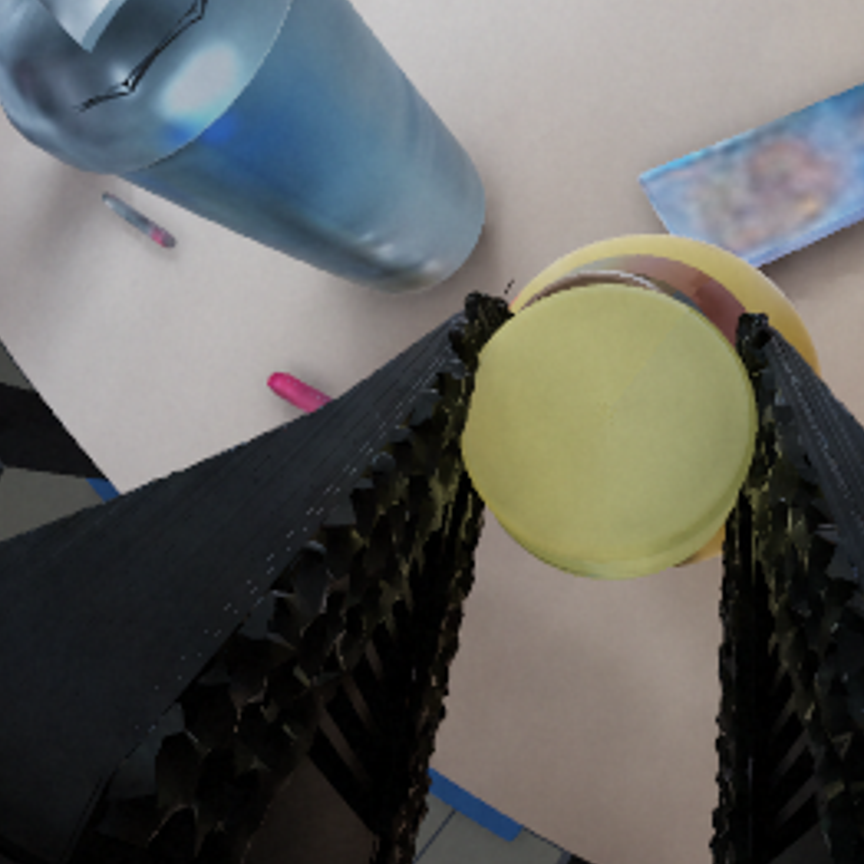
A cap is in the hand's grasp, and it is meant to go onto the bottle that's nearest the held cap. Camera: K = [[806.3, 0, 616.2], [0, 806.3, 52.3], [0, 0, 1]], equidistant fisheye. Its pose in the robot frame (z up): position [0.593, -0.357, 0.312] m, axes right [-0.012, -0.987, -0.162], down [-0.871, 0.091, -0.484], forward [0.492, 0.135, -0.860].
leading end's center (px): x=611, y=453
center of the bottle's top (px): x=592, y=365
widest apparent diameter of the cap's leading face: 263 px
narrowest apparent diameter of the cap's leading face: 244 px
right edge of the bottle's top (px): x=691, y=362
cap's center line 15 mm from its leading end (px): x=607, y=418
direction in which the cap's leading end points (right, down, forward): [0.03, 0.67, 0.74]
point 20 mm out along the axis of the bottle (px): x=555, y=342
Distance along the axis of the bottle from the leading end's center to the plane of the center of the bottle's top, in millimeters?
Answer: Unclear when looking along the axis: probably 0 to 8 mm. A look from the side would settle it.
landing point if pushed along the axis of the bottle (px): x=621, y=454
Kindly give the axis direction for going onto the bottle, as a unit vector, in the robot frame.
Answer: [0.00, 0.00, -1.00]
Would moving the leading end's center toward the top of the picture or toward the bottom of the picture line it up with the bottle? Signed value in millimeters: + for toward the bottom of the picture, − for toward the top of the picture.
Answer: -11.5
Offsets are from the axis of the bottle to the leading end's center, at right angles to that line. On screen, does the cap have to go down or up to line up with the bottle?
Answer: Up
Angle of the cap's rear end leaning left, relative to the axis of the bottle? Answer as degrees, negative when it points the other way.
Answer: -8
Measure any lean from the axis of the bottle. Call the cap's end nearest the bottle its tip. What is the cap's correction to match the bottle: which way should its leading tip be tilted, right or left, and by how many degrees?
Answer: Right, 8 degrees
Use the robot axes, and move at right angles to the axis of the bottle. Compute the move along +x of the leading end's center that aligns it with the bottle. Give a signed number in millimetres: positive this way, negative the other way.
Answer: 11.5
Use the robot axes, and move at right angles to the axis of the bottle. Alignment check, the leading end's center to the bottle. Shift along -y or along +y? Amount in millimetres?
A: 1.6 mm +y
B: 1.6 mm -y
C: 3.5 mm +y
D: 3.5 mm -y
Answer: C
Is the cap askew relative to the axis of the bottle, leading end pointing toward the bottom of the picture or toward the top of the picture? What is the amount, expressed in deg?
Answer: down, 13 deg
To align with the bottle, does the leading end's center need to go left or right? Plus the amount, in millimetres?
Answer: left, 3.7 mm
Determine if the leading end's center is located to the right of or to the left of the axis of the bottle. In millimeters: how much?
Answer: right, 3.7 mm
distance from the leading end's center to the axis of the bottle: 12.1 mm
